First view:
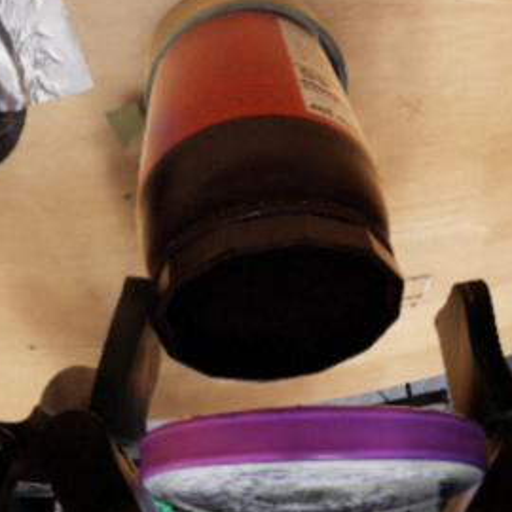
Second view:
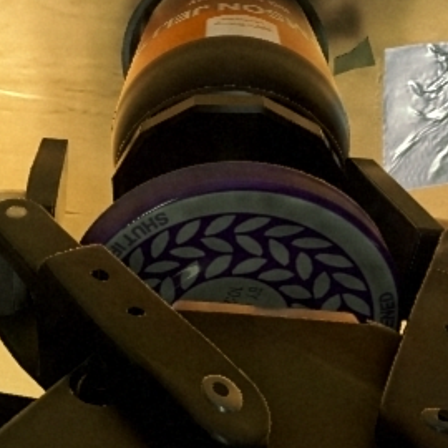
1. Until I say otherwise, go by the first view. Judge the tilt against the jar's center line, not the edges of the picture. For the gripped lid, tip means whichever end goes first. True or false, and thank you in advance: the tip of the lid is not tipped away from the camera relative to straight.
True
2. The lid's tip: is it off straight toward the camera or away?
Toward, by 2°.
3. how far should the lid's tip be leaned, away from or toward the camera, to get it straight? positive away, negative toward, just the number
+2°
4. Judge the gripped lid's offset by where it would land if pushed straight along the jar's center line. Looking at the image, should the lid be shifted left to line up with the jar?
Yes
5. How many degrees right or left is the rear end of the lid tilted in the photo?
9° left.
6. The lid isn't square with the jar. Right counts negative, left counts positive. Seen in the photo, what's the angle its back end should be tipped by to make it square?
-9°
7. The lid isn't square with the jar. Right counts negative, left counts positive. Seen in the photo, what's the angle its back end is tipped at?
9°
